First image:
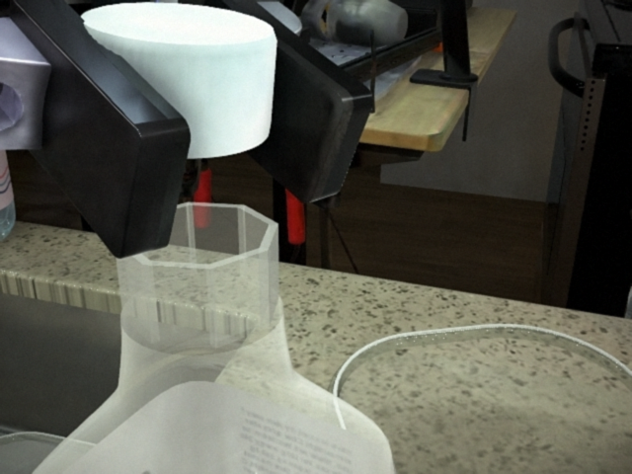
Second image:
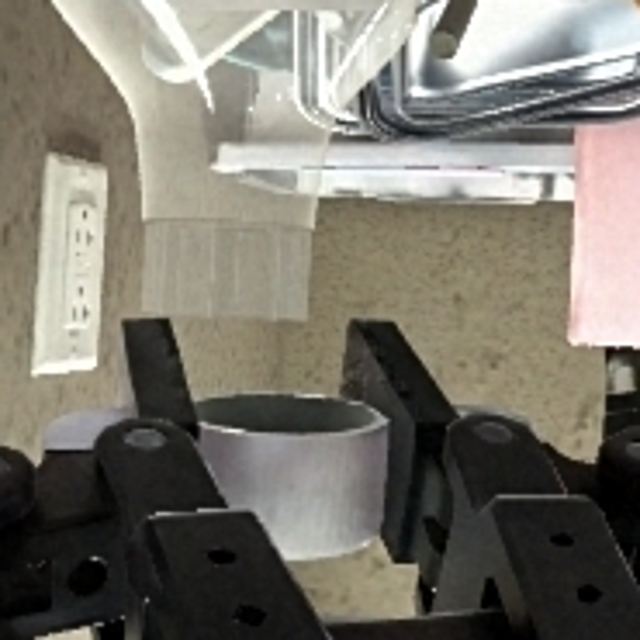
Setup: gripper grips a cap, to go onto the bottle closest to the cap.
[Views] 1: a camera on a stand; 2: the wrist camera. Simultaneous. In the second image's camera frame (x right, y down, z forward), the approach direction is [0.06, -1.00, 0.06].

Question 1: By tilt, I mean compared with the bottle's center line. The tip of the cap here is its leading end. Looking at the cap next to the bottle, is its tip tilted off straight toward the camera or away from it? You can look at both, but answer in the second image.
Its tip is tilted off toward the camera.

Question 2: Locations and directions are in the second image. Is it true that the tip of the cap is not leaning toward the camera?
No

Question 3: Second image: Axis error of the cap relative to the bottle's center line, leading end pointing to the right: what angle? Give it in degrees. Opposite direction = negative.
-1

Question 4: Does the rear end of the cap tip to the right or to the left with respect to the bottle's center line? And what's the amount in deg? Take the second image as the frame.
1° right

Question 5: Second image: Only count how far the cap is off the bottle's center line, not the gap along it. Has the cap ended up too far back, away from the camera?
No

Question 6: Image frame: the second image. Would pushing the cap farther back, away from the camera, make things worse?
No
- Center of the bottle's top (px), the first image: (198, 232)
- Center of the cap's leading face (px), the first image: (178, 124)
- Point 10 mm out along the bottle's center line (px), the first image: (194, 170)
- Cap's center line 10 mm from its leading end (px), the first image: (178, 64)
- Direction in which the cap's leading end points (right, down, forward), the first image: [-0.10, 0.88, 0.46]
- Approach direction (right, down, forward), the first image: [-0.01, 0.90, 0.43]
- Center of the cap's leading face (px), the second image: (281, 412)
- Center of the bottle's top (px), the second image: (222, 315)
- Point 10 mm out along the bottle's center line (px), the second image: (218, 382)
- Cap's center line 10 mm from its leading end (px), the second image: (277, 481)
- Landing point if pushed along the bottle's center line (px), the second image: (287, 321)
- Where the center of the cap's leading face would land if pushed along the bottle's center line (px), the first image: (183, 196)

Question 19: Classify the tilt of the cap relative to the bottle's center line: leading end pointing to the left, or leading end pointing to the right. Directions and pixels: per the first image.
Left

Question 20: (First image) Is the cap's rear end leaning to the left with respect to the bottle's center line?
No
